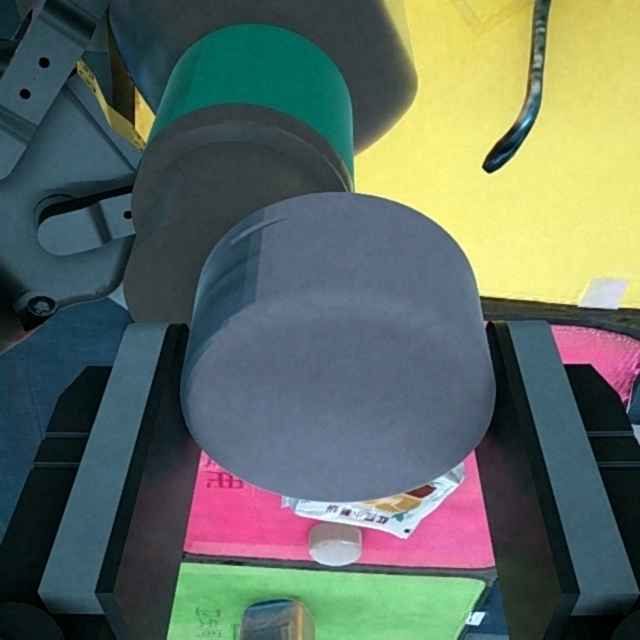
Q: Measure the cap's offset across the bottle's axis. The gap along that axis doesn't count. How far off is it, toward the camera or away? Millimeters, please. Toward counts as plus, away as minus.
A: +4 mm
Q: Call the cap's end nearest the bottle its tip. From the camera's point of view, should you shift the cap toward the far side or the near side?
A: The far side
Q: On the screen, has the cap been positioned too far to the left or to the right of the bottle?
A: It has been positioned too far to the right.
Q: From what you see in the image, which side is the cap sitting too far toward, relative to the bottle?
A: The right
